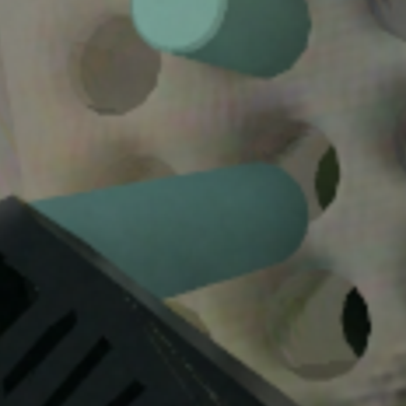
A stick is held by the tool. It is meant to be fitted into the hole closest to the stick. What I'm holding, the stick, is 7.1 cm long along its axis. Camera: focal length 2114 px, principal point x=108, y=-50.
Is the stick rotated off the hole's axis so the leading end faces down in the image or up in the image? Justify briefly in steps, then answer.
Leading end at x=258, y=214
30 mm back along its center line: x=133, y=244
If it were straight, that would be at x=108, y=203
The difference has a component of 38.6 px down in the image
At about 14.69 px/mm, that's 38.6 / 14.69 = 2.6 mm
Its rear end leans asin(2.6 / 30) = 5° that way, so its leading end points up in the image
=> Up
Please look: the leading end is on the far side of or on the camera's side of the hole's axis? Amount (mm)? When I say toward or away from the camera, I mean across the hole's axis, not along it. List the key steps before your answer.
Leading end at x=258, y=214, hole at x=288, y=173
Gap along the axis ≈ 0.7 mm
Pushed straight in, it lands at x=261, y=214
Its miss has a component of 23.2 px away from the camera
Scale that way ≈ 11.55 px/mm
Offset = 23.2 / 11.55 = 2.0 mm
=> 2.0 mm to the far side
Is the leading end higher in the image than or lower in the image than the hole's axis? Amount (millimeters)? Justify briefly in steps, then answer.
Leading end at x=258, y=214, hole at x=288, y=173
Gap along the axis ≈ 0.7 mm
Pushed straight in, it lands at x=261, y=214
Its miss has a component of 44.6 px down in the image
Scale that way ≈ 12.29 px/mm
Offset = 44.6 / 12.29 = 3.6 mm
=> 3.6 mm lower
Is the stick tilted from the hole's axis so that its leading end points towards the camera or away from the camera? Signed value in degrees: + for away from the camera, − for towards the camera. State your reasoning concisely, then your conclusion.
Leading end at x=258, y=214
30 mm back along its center line: x=133, y=244
If it were straight, that would be at x=108, y=203
The difference has a component of 27.7 px towards the camera
At about 13.36 px/mm, that's 27.7 / 13.36 = 2.1 mm
Its rear end leans asin(2.1 / 30) = 4° that way, so its leading end points away from the camera
=> 4
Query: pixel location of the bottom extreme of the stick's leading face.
x=254, y=267
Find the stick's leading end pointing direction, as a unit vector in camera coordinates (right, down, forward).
[0.35, 0.05, 0.94]
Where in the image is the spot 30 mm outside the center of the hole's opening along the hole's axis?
x=145, y=153
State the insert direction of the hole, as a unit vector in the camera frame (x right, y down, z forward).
[0.41, 0.14, 0.90]
